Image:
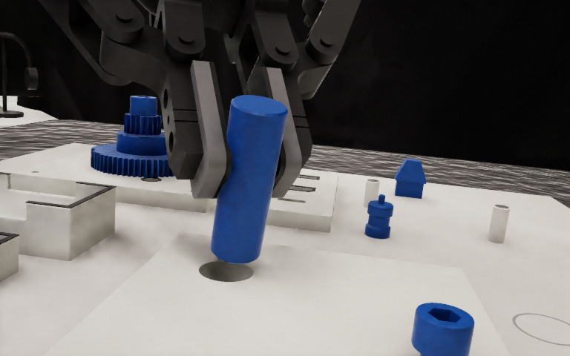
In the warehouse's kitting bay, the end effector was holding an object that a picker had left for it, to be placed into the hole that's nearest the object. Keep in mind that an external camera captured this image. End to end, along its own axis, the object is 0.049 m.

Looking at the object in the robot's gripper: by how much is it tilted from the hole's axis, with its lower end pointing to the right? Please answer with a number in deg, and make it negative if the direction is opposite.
-4
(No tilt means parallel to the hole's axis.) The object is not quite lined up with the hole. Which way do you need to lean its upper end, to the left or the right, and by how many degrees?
To the left, 4°
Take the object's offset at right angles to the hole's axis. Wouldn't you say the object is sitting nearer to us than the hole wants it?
No
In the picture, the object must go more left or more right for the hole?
More left
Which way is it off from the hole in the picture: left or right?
Right
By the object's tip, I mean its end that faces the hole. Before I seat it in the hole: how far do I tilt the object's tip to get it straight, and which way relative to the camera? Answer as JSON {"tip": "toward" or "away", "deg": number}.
{"tip": "toward", "deg": 14}
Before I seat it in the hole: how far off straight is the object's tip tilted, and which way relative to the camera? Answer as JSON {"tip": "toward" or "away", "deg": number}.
{"tip": "away", "deg": 14}
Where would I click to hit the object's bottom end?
(235, 250)
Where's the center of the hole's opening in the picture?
(226, 270)
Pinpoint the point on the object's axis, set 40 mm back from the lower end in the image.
(255, 132)
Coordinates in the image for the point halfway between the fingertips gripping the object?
(243, 163)
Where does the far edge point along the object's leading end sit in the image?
(236, 236)
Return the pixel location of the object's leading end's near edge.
(233, 264)
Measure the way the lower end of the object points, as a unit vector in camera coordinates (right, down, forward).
[-0.18, 0.89, 0.42]
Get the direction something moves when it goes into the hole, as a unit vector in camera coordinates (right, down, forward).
[-0.09, 0.98, 0.20]
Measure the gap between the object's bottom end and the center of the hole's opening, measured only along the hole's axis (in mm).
6 mm
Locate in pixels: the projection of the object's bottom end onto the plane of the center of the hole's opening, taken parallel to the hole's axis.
(234, 268)
